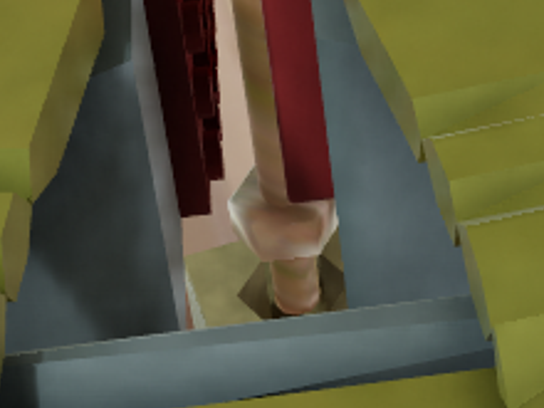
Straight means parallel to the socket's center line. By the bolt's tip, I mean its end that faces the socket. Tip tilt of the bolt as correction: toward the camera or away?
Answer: As correction, the tip should be tilted 6° toward the camera.

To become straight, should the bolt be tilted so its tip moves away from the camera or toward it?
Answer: It should be tilted so its tip moves toward the camera.

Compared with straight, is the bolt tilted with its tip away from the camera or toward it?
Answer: It's tilted with its tip away from the camera.

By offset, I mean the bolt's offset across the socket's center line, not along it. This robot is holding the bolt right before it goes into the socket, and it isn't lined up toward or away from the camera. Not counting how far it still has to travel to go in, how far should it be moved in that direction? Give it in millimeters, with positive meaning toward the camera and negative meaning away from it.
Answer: -3.4 mm
